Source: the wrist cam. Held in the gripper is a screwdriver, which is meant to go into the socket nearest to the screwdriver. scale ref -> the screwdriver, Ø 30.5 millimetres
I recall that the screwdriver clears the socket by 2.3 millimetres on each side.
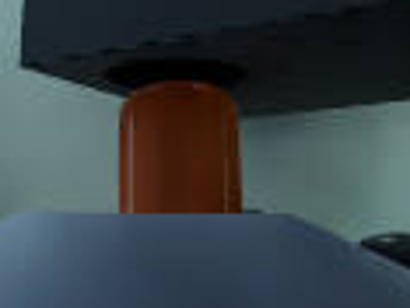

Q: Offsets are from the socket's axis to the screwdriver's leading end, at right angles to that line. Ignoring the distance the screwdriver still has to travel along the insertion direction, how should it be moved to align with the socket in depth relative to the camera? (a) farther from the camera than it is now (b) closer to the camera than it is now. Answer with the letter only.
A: b
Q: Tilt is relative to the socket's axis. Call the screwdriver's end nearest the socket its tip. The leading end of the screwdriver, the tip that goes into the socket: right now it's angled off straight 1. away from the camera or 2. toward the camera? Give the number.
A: 1
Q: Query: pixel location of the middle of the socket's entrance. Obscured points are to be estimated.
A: [176, 76]
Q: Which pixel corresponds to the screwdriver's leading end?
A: [177, 98]
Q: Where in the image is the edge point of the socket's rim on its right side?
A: [248, 75]
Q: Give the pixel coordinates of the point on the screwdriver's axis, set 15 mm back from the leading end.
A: [179, 154]
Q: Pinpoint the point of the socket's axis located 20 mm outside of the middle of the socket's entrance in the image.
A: [176, 157]
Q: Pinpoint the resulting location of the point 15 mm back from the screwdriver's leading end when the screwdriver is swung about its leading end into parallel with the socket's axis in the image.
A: [177, 156]
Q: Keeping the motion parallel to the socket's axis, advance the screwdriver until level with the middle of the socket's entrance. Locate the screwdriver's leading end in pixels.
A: [177, 86]
